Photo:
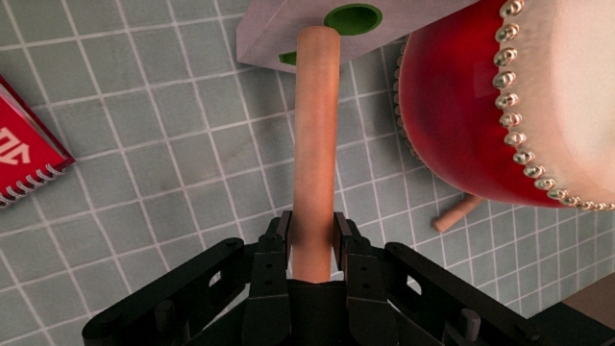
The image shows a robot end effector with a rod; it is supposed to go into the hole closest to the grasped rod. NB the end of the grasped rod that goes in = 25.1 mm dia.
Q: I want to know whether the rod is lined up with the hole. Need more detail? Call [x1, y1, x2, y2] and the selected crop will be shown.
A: [180, 0, 420, 240]
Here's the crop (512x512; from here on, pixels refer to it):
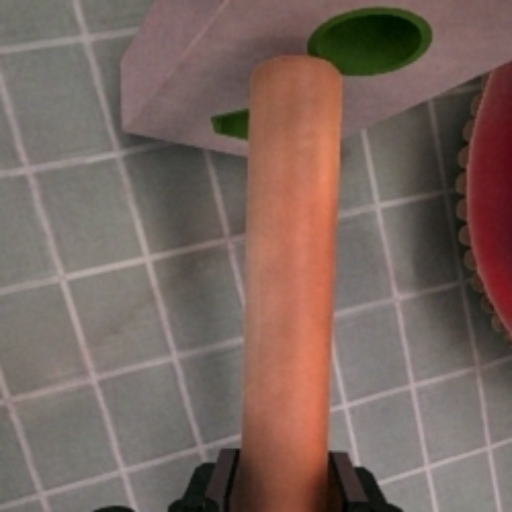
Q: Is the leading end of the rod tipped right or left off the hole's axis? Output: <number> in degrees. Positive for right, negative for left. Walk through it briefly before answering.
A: Leading end at (296, 70)
50 mm back along its center line: (290, 261)
If it were straight, that would be at (292, 260)
The difference has a component of 3.2 px left
At about 3.48 px/mm, that's 3.2 / 3.48 = 0.9 mm
Its rear end leans asin(0.9 / 50) = 1° that way, so its leading end points right
=> 1
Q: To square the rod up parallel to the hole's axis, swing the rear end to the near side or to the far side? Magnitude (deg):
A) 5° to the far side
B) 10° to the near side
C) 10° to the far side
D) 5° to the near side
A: D
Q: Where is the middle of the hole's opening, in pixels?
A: (368, 46)
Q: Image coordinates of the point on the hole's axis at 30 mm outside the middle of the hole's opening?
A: (363, 164)
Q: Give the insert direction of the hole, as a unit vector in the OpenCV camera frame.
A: [0.01, -0.99, -0.13]
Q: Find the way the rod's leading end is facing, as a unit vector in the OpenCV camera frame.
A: [0.02, -0.98, -0.21]
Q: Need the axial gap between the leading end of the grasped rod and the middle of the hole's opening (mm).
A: 6.2 mm
